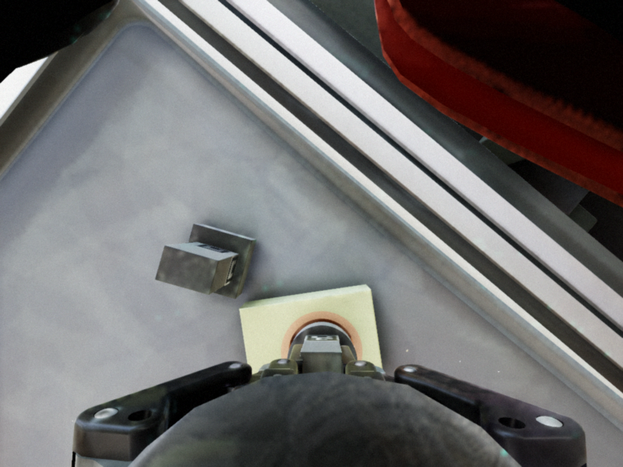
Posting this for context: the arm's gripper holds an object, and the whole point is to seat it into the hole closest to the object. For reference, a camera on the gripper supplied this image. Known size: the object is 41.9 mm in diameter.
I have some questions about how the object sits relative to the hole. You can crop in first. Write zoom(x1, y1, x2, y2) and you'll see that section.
zoom(260, 260, 400, 400)
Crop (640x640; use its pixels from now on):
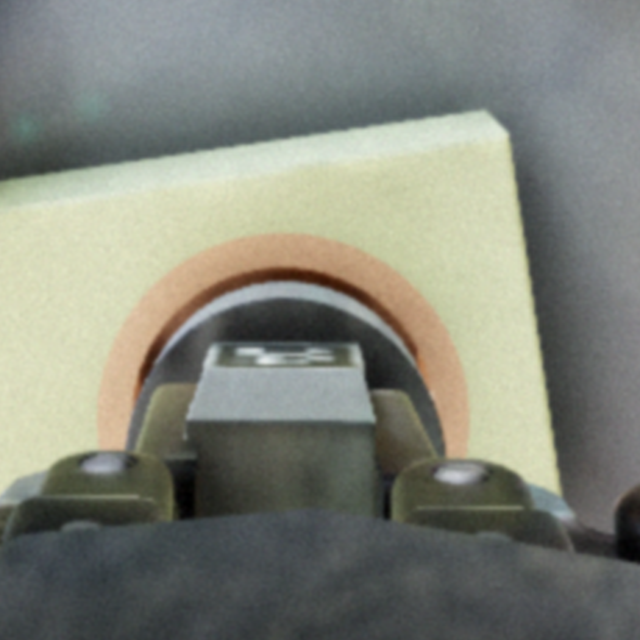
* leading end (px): (286, 433)
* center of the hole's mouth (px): (283, 419)
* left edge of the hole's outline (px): (131, 431)
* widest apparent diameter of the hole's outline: 304 px
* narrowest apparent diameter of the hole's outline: 301 px
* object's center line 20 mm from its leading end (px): (285, 466)
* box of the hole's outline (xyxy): [132, 268, 434, 570]
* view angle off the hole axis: 21°
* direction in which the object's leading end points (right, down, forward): [0.04, 0.16, 0.99]
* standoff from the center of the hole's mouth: 6.4 mm
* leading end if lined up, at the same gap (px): (284, 436)
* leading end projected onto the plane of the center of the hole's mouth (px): (284, 416)
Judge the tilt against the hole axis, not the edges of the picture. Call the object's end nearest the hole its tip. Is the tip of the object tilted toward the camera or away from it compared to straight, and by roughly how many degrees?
Away from the camera, 10°
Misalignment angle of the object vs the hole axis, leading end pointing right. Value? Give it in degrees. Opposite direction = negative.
1
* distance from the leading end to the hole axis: 0.5 mm
